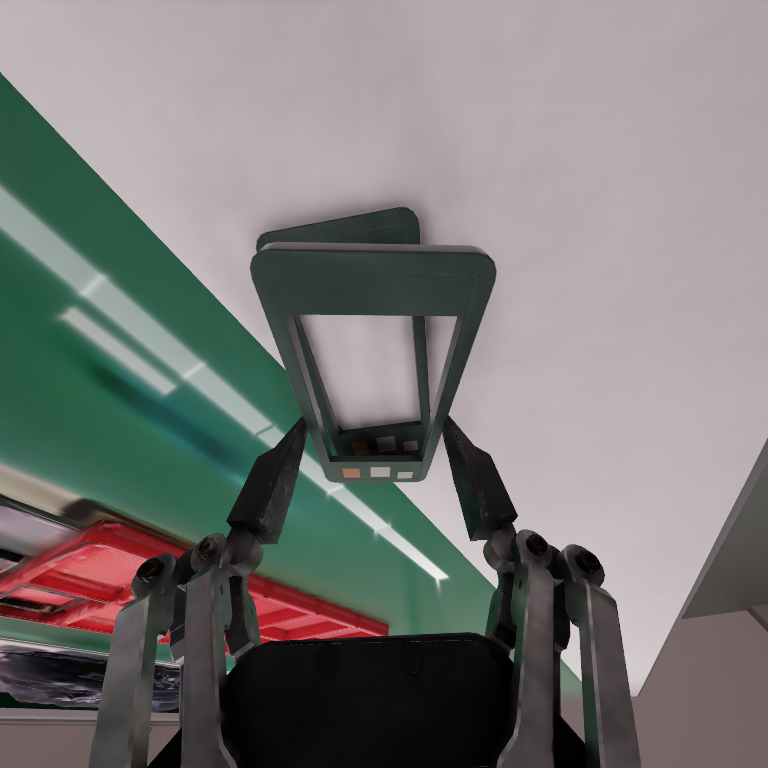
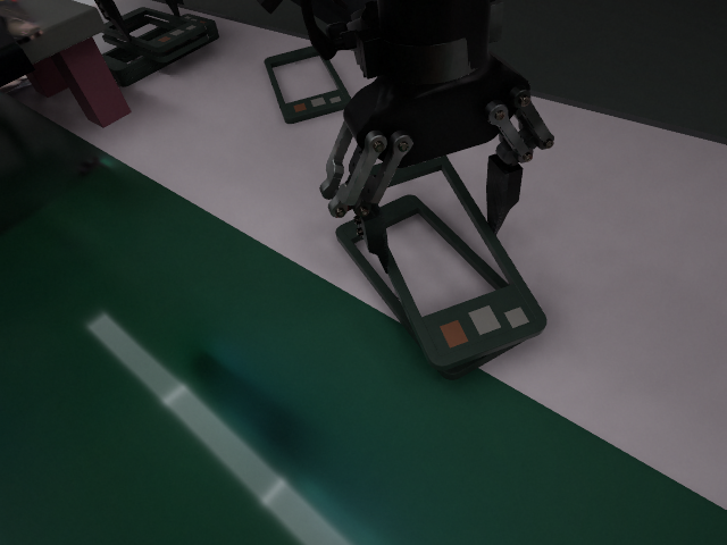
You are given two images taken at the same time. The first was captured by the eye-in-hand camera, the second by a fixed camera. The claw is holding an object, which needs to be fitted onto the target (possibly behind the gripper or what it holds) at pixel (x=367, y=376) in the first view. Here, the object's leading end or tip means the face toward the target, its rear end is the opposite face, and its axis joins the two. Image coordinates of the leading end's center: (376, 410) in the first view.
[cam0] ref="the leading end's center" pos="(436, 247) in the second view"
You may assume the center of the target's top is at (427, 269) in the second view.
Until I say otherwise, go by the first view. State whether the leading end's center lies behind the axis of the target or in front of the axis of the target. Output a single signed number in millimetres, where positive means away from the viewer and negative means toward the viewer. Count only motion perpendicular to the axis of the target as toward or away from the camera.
6
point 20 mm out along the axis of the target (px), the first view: (366, 395)
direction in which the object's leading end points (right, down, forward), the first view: [-0.01, -0.71, 0.70]

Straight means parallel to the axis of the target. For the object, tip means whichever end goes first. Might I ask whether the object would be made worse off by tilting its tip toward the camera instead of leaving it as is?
Yes
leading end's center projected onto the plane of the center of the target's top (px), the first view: (376, 384)
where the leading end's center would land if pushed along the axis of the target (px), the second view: (437, 272)
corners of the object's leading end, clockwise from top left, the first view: (248, 241), (498, 246), (423, 473), (328, 474)

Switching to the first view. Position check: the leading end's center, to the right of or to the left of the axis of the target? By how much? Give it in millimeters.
right, 6 mm

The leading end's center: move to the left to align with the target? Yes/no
yes

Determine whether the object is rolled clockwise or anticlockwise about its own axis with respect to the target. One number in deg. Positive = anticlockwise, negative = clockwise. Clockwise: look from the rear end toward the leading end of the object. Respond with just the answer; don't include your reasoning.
-9.7

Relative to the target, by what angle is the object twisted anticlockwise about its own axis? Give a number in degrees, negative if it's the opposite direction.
-9.7
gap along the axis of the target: 25 mm
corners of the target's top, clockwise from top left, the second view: (331, 228), (412, 190), (549, 321), (448, 378)

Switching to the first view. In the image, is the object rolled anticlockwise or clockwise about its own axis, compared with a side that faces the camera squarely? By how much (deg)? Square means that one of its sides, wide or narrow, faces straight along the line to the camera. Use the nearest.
anticlockwise, 0.6°
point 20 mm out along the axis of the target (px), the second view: (425, 249)
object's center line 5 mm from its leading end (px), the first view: (375, 417)

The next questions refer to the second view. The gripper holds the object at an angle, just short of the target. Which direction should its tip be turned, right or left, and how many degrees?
Right, 3.9 degrees
